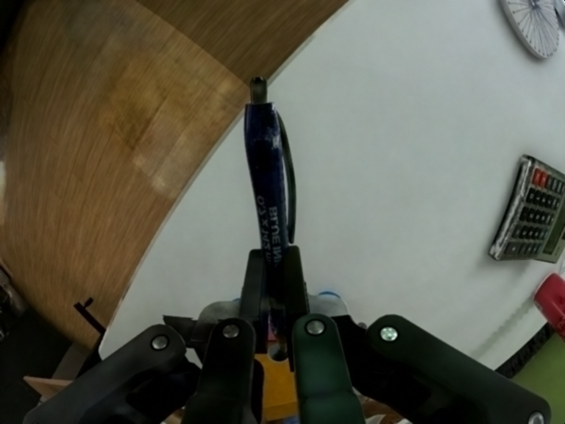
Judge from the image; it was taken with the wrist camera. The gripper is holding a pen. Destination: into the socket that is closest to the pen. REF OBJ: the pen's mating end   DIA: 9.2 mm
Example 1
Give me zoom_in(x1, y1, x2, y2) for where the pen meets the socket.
zoom_in(260, 310, 360, 410)
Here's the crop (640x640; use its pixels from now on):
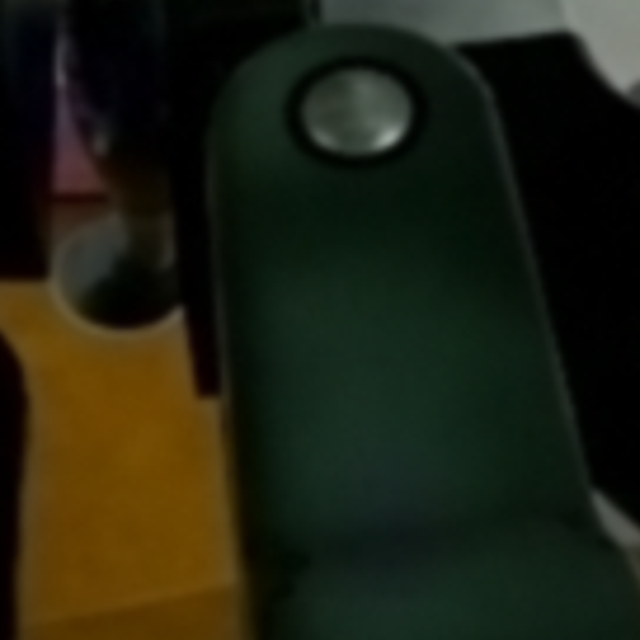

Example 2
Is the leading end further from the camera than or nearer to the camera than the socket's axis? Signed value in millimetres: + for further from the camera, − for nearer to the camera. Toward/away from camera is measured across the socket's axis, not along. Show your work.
Leading end at [157, 260], socket at [125, 273]
Gap along the axis ≈ 4.6 mm
Pushed straight in, it lands at [159, 283]
Its miss has a component of 13.3 px nearer to the camera
Scale that way ≈ 8.13 px/mm
Offset = 13.3 / 8.13 = 1.6 mm
Final answer: -1.6

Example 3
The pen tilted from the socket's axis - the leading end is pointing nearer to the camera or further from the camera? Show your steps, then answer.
Leading end at [157, 260]
30 mm back along its center line: [140, 95]
If it were straight, that would be at [138, 74]
The difference has a component of 20.6 px nearer to the camera
At about 9.09 px/mm, that's 20.6 / 9.09 = 2.3 mm
Its rear end leans asin(2.3 / 30) = 4° that way, so its leading end points further from the camera
Final answer: Further

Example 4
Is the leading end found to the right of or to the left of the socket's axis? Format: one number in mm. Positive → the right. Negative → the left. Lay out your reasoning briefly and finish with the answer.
Leading end at [157, 260], socket at [125, 273]
Gap along the axis ≈ 4.6 mm
Pushed straight in, it lands at [159, 283]
Its miss has a component of 32.5 px to the right
Scale that way ≈ 10.11 px/mm
Offset = 32.5 / 10.11 = 3.2 mm
Final answer: 3.2
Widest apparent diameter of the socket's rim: 137 px
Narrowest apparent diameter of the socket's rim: 109 px
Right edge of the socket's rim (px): [194, 266]
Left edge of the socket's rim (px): [57, 279]
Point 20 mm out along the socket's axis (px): [111, 162]
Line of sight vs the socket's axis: 32°
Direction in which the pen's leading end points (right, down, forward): [0.05, 0.87, 0.49]
